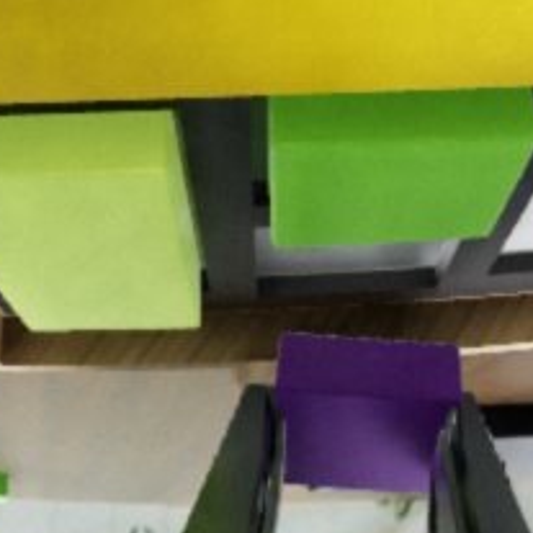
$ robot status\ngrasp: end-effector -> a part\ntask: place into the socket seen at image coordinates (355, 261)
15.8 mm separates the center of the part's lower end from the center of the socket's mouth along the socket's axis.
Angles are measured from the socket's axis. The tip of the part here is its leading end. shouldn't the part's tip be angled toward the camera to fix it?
yes
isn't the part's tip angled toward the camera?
no
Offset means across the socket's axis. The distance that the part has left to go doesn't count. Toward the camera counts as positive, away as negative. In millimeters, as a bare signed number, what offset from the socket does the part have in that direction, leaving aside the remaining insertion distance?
-17.7
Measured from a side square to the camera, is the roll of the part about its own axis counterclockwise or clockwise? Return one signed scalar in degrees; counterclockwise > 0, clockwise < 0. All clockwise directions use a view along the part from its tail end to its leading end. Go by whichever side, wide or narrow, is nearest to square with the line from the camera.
-4.6
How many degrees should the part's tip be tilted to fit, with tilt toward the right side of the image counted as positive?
-5.2°
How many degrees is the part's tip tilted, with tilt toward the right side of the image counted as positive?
5.2°
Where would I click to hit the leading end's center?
(362, 389)
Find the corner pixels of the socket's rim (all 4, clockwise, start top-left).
(253, 227), (472, 216), (438, 287), (256, 297)
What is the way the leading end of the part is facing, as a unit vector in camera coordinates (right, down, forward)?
[0.08, -0.57, 0.82]
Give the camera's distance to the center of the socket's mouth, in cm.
14.3 cm
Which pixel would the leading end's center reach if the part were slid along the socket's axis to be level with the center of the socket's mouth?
(354, 297)
